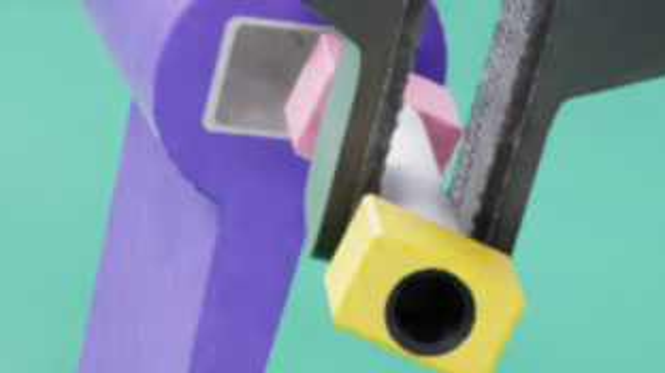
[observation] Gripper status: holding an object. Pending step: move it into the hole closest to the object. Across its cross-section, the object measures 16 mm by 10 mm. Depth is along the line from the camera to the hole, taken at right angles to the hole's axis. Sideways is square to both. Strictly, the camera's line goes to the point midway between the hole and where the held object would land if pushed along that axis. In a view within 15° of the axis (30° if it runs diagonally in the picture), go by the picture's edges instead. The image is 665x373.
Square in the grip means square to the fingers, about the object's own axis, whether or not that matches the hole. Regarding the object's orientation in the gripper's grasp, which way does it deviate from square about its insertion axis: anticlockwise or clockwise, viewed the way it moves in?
Clockwise
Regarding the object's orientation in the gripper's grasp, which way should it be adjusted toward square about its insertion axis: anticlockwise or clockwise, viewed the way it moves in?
Anticlockwise
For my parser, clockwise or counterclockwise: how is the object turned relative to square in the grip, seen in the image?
clockwise
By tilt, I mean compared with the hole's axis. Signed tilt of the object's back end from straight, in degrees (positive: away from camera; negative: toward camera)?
-17°
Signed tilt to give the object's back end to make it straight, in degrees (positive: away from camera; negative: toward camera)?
+17°
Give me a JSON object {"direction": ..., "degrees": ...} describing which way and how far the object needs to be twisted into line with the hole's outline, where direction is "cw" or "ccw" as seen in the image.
{"direction": "ccw", "degrees": 14}
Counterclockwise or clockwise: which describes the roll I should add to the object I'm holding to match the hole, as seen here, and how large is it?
Counterclockwise, 14°.
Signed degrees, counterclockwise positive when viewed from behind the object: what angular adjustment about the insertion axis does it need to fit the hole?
+14
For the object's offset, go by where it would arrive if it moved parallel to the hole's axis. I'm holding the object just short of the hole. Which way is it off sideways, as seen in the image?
Right.
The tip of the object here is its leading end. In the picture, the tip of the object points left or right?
right
